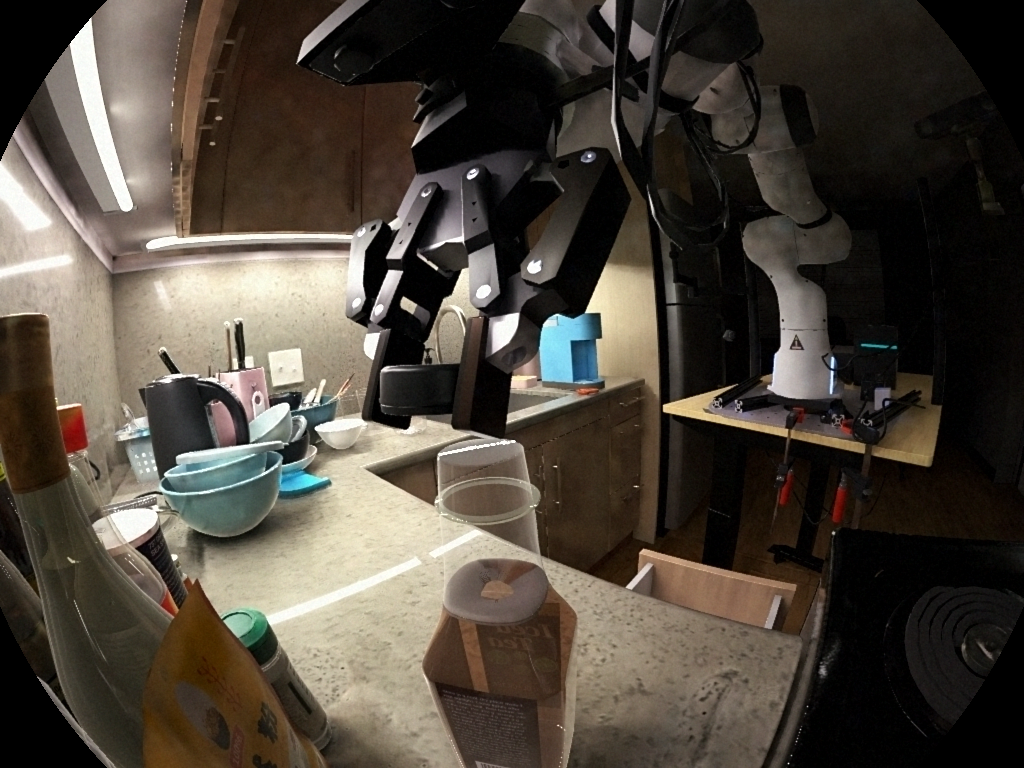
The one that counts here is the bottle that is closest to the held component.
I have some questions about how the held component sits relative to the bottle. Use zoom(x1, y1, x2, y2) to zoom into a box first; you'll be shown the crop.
zoom(280, 290, 550, 560)
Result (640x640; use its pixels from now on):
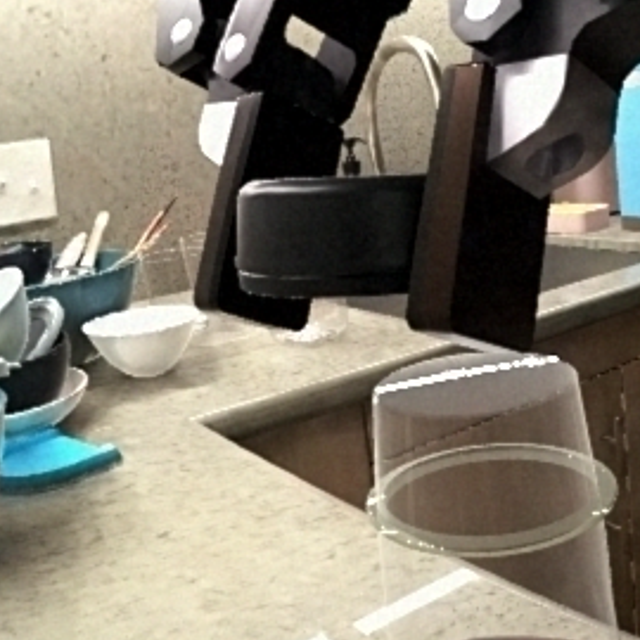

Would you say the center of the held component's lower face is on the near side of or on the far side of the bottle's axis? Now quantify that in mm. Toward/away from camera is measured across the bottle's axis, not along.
Far side, 9.6 mm

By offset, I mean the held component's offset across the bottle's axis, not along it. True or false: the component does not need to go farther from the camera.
True

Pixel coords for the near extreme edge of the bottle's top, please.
[485, 413]

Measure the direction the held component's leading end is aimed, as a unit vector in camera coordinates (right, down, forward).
[0.03, 1.00, 0.05]

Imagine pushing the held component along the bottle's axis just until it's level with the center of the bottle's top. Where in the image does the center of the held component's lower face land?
[377, 371]

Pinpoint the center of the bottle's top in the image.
[475, 379]

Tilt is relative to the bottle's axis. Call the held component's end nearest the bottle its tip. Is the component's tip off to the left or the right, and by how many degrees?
The left, 3°

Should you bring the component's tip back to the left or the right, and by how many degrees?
The right, 3°

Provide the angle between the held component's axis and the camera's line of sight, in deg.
84°

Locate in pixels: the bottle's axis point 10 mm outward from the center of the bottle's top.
[468, 314]

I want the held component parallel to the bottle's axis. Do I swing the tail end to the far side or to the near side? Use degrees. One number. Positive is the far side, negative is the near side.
-5

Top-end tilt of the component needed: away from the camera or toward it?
The top end needs tilting 5° toward the camera.

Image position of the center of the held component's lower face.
[366, 281]

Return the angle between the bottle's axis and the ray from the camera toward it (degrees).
72°

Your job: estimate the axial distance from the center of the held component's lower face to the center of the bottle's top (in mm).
14.7 mm
